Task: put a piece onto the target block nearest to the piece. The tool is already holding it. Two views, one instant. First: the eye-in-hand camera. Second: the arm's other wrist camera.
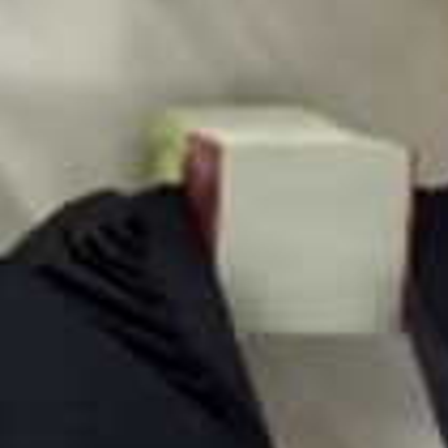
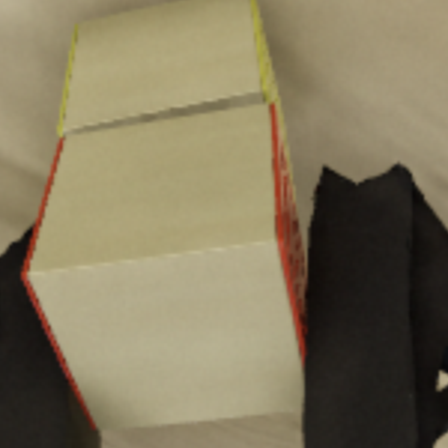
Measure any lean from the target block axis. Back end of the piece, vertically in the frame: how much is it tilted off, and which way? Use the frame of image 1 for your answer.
6°, up

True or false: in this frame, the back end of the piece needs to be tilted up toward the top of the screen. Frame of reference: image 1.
False

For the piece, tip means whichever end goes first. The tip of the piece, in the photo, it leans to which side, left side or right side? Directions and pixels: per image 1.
right
